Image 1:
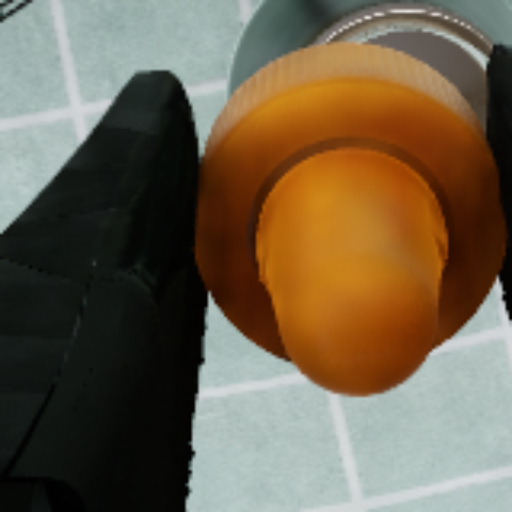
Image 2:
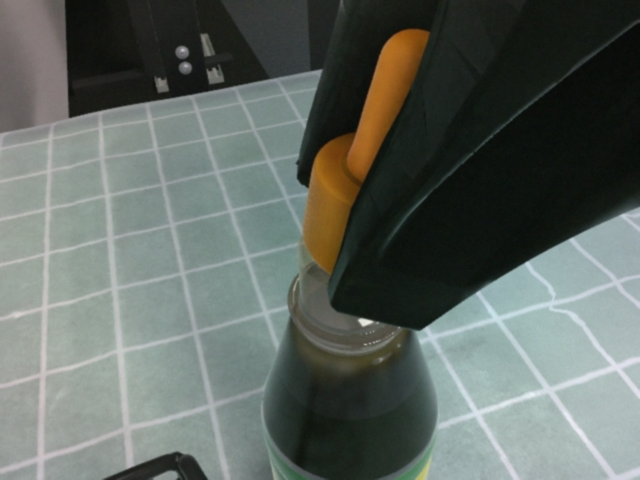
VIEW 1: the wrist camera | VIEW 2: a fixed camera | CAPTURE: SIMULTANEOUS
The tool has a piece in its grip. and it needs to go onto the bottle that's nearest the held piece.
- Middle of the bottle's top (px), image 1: (405, 125)
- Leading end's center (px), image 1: (346, 183)
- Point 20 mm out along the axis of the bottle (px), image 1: (417, 141)
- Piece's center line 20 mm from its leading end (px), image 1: (351, 241)
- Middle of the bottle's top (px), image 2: (350, 288)
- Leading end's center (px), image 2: (375, 238)
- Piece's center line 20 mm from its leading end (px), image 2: (392, 160)
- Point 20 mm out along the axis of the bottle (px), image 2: (350, 229)
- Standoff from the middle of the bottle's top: 23.8 mm
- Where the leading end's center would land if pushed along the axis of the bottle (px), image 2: (372, 311)
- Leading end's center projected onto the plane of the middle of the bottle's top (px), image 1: (343, 158)
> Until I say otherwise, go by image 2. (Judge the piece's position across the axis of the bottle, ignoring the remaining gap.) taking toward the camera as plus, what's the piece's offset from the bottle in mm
+7.1 mm
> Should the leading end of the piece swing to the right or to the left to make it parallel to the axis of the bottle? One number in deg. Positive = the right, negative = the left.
7
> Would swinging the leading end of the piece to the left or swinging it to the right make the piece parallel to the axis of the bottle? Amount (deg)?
7° right
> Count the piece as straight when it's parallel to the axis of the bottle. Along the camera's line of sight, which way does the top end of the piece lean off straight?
Away from the camera
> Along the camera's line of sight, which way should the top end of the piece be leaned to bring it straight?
Toward the camera
